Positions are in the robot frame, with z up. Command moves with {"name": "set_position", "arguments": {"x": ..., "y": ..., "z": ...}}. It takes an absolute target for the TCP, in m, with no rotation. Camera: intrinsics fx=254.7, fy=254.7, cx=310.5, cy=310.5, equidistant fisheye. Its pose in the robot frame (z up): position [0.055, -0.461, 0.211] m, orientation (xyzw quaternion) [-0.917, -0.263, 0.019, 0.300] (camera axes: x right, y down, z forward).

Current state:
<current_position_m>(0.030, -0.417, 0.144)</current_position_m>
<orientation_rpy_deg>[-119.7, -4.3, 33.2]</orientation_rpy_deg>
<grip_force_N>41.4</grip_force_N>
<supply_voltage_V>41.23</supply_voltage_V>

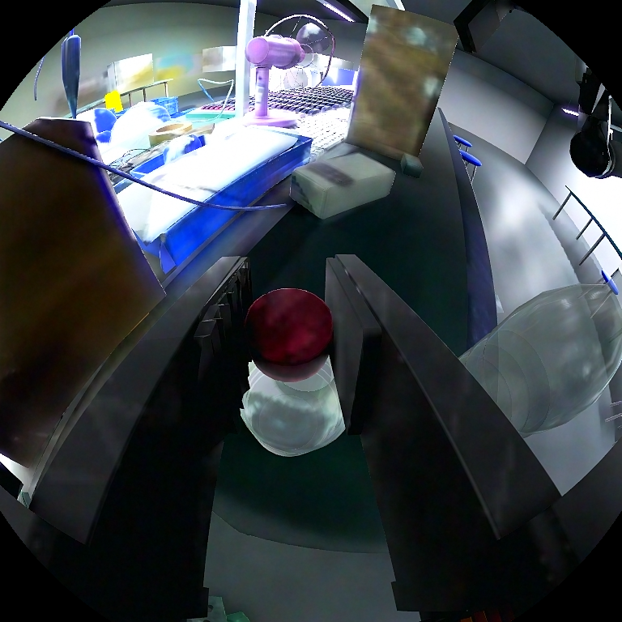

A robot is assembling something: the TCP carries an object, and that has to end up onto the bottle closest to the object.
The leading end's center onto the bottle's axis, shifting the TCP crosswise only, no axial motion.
{"name": "set_position", "arguments": {"x": 0.036, "y": -0.416, "z": 0.144}}

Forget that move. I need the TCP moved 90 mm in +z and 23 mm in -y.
{"name": "set_position", "arguments": {"x": 0.030, "y": -0.440, "z": 0.234}}
